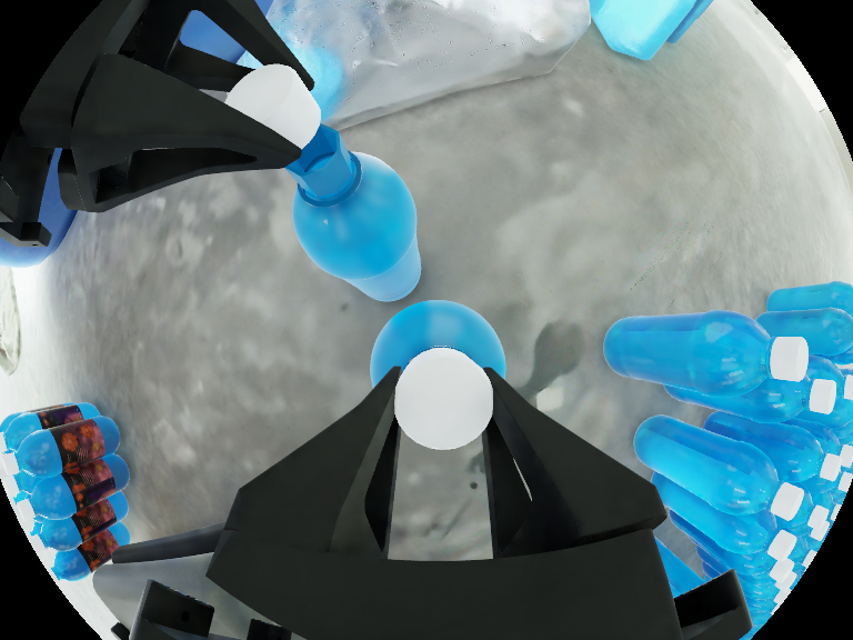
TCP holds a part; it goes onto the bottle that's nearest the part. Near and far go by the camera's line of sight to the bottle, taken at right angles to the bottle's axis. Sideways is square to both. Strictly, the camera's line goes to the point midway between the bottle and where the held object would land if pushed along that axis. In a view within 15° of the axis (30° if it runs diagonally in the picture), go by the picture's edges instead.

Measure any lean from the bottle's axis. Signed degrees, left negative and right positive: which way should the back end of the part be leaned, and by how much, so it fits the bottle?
+5°
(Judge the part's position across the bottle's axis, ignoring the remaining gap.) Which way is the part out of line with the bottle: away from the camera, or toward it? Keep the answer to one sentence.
It is out of line away from the camera.
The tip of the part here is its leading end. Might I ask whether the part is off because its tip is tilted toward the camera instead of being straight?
No
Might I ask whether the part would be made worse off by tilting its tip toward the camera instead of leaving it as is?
No
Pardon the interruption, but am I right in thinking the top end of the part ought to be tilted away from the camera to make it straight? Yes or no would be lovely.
Yes
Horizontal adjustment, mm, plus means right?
3.7 mm
